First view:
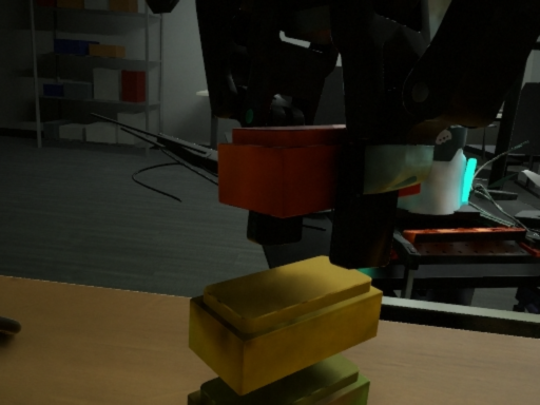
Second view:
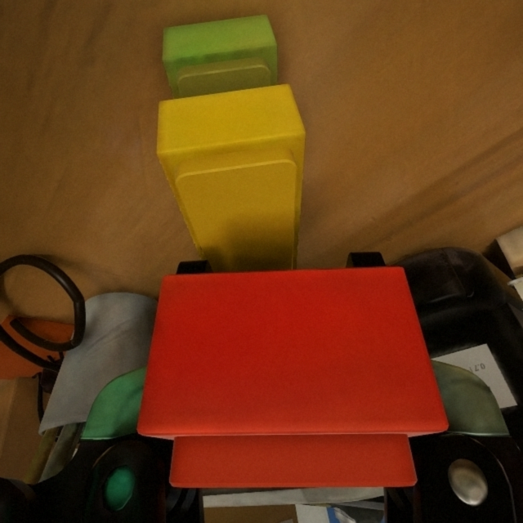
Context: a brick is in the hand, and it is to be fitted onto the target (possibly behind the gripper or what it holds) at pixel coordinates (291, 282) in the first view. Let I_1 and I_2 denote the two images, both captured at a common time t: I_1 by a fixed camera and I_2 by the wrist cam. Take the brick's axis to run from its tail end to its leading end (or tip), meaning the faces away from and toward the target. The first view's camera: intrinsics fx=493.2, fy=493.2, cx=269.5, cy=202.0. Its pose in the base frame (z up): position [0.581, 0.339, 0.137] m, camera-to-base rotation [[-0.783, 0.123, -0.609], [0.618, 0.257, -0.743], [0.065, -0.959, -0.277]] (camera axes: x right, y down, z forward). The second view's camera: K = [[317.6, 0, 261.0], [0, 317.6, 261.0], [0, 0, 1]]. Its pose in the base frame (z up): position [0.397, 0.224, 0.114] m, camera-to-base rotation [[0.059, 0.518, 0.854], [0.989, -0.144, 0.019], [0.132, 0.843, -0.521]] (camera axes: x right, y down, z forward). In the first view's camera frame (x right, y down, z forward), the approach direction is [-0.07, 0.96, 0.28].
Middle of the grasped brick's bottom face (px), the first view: [323, 198]
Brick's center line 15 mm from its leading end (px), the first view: [324, 153]
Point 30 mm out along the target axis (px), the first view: [298, 200]
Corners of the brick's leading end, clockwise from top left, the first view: [218, 202], [352, 184], [421, 193], [281, 218]
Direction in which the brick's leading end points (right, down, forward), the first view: [0.01, 0.98, 0.18]
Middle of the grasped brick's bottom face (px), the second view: [282, 342]
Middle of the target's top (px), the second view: [248, 245]
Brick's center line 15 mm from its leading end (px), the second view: [285, 419]
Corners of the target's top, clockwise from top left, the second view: [169, 175], [299, 157], [292, 285], [218, 296]
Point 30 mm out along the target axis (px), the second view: [262, 349]
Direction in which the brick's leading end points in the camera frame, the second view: [-0.01, -0.85, 0.52]
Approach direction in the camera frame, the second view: [-0.13, -0.84, 0.52]
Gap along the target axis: 0.0312 m
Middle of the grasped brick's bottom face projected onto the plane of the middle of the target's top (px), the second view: [262, 228]
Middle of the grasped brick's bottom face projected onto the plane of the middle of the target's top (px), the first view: [315, 283]
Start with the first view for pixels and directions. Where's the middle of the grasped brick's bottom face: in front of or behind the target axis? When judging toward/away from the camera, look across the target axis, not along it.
Behind
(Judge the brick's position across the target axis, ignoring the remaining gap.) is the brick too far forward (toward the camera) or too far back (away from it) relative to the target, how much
too far back, 1.6 mm
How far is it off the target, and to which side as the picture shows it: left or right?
8.3 mm to the right
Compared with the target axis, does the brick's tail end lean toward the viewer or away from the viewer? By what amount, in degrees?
Away, 5°
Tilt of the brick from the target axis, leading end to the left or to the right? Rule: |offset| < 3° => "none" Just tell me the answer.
Right
